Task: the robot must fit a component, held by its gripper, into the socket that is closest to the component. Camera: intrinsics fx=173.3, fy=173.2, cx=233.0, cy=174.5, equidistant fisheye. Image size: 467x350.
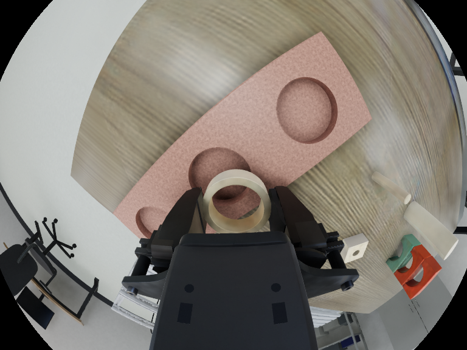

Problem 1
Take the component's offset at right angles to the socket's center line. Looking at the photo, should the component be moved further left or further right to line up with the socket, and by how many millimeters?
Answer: Further left, 13 mm
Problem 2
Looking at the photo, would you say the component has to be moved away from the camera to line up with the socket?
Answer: No
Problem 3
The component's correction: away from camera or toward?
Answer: Toward the camera.
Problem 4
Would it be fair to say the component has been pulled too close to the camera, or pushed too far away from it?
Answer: pushed
